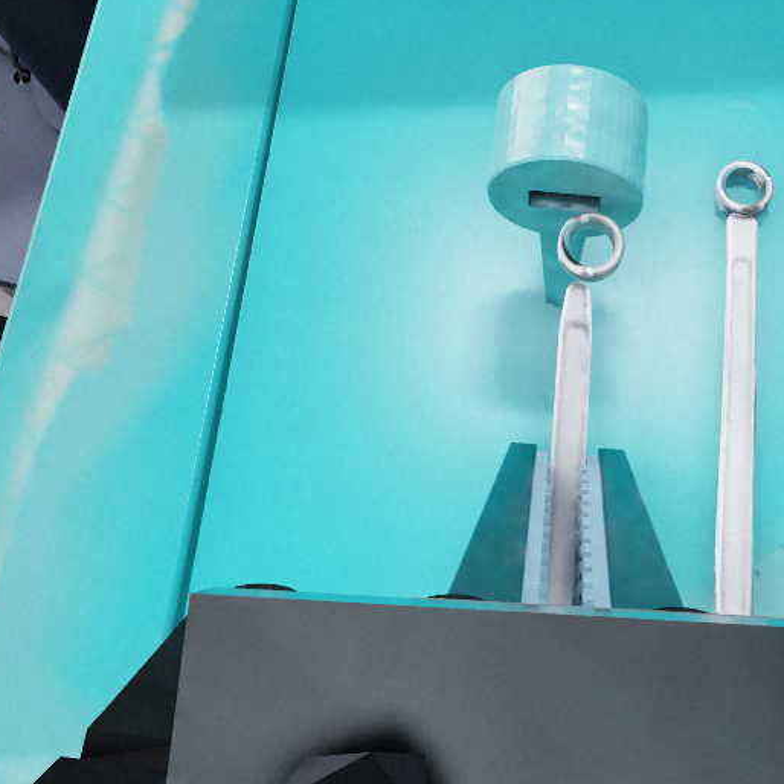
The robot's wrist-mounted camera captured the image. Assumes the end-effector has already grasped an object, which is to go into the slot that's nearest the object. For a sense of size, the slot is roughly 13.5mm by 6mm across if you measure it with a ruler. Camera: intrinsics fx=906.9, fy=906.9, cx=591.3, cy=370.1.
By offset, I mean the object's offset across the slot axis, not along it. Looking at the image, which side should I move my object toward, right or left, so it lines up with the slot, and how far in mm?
Left, 5.3 mm
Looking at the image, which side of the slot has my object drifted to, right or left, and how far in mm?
Right, 5.3 mm
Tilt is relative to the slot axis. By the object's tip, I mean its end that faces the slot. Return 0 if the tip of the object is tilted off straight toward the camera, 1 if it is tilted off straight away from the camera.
0
